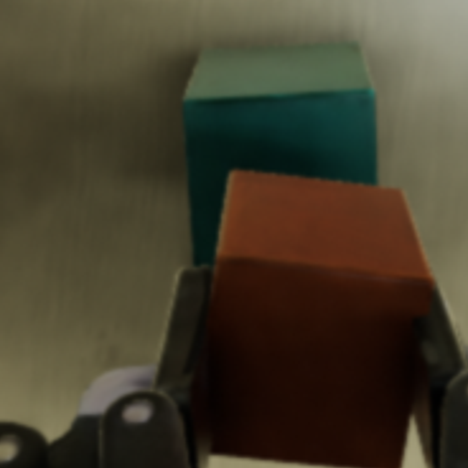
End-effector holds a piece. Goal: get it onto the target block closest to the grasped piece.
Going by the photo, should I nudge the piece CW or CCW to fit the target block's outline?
Nudge it 11° CCW.

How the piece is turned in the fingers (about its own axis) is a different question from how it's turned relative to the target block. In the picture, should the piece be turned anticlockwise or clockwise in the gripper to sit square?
anticlockwise

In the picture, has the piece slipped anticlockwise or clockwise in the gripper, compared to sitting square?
clockwise

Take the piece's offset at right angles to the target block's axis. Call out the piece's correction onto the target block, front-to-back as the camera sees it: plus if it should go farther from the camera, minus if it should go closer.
-2.9 mm

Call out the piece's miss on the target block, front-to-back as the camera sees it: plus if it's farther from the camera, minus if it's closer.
+2.9 mm

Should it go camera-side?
Yes.

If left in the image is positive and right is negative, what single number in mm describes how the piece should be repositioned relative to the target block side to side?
+5.1 mm
